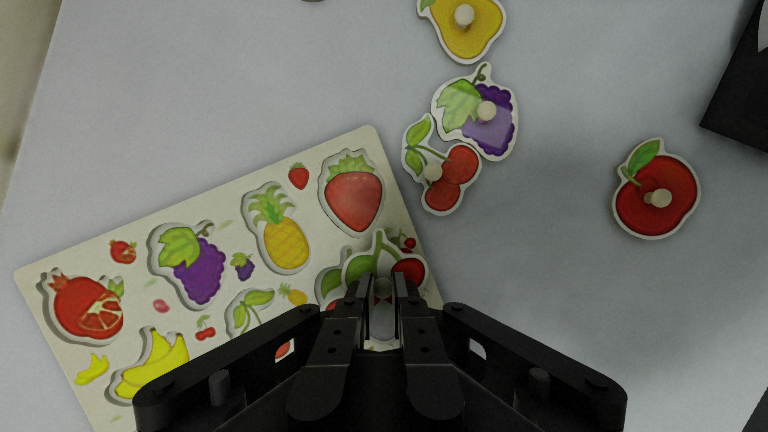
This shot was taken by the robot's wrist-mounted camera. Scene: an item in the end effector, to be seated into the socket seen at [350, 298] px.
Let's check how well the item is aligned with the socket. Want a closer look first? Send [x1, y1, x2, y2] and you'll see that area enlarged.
[240, 120, 510, 390]
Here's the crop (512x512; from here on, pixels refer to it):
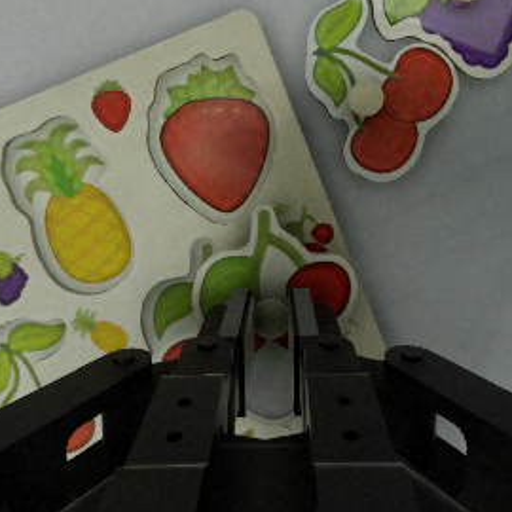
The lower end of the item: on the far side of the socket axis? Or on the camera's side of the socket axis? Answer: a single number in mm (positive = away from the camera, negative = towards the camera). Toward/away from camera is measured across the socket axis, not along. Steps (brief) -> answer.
Leading end at (267, 315), socket at (208, 338)
Gap along the axis ≈ 18.8 mm
Pushed straight in, it lands at (268, 298)
Its miss has a component of 53.7 px towards the camera
Scale that way ≈ 2.49 px/mm
Offset = 53.7 / 2.49 = 21.6 mm
Answer: -21.6
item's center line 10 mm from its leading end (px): (266, 326)
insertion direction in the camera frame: [0.02, -0.08, 1.00]
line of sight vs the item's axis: 20°
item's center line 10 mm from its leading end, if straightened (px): (266, 326)
